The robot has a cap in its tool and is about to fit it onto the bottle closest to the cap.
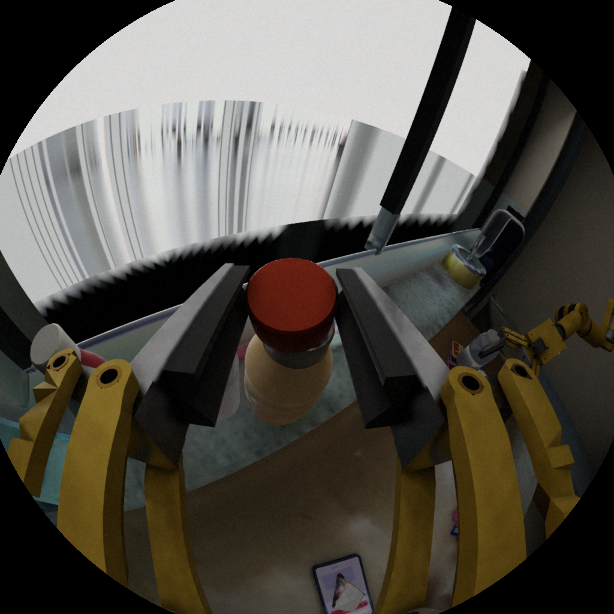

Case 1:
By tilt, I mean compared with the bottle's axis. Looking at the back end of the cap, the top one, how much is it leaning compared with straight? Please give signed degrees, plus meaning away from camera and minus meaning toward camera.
-11.2°
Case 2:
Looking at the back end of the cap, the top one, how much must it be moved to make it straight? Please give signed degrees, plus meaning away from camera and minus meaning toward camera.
+11.2°
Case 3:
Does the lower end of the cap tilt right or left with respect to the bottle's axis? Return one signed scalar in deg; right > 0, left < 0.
7.2
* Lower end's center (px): (291, 314)
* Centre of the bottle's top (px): (301, 321)
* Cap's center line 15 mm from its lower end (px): (291, 297)
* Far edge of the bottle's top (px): (308, 297)
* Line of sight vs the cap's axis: 29.4°
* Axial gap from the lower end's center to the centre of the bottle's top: 5.0 mm
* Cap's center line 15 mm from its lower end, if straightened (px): (297, 293)
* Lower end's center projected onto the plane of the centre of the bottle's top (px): (290, 320)
